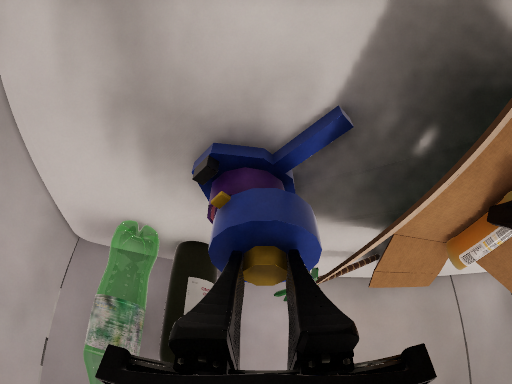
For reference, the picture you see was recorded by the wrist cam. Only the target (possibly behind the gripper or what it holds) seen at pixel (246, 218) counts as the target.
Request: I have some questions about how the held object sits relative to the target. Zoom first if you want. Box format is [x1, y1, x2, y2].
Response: [140, 120, 350, 330]
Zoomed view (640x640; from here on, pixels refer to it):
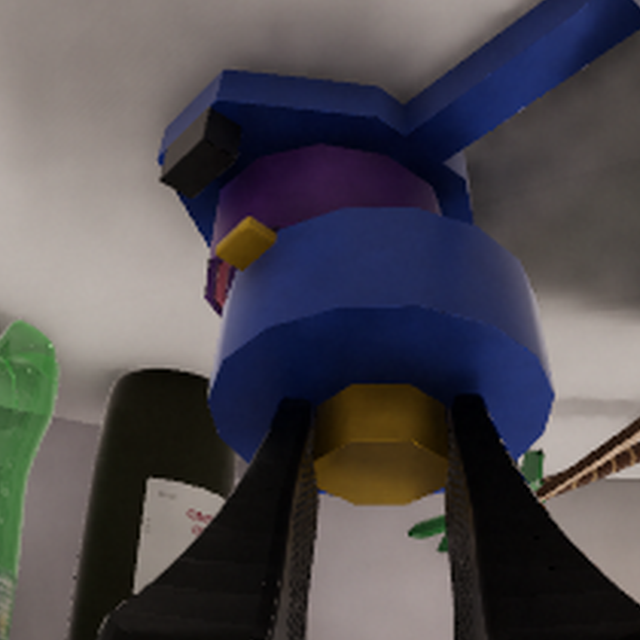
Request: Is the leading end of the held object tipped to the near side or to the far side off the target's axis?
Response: far side
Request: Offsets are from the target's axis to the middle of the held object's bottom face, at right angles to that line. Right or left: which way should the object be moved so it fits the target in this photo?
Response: left
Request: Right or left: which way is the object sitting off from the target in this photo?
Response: right
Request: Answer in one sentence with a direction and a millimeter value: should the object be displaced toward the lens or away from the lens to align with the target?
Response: It should be displaced 13 mm away from the lens.
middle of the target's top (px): (325, 299)
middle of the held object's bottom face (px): (380, 324)
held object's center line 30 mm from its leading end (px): (381, 435)
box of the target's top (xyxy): [204, 221, 448, 358]
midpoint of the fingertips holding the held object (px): (381, 436)
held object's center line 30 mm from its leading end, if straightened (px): (380, 446)
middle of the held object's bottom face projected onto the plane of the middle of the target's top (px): (380, 270)
